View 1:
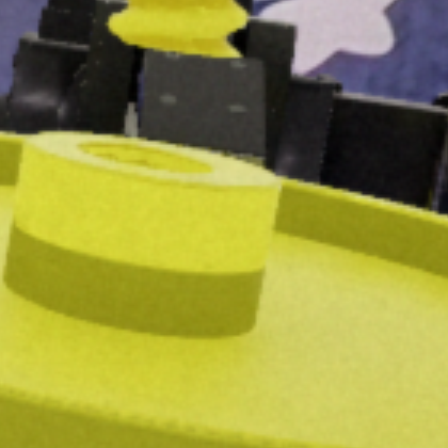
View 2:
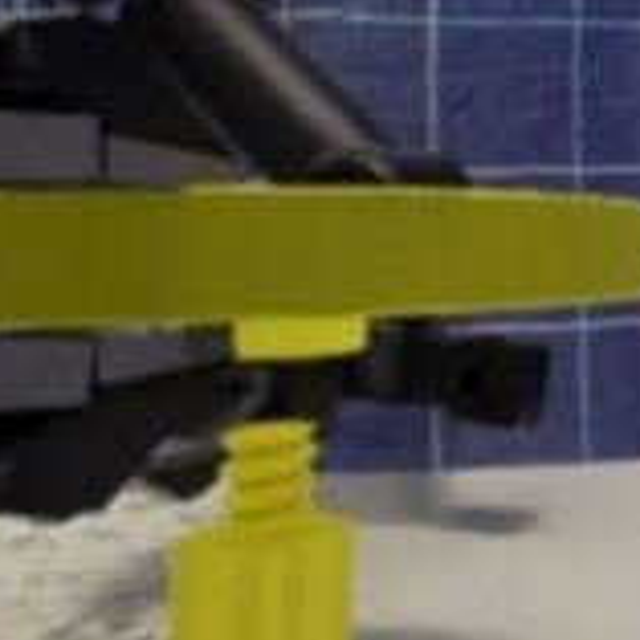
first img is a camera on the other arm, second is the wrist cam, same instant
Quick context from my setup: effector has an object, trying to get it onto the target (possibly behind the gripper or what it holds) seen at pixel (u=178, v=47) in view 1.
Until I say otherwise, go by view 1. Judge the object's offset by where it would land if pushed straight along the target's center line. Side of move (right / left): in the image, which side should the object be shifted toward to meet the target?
Right
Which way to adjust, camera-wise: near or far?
Far.
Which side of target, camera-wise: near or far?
Near.
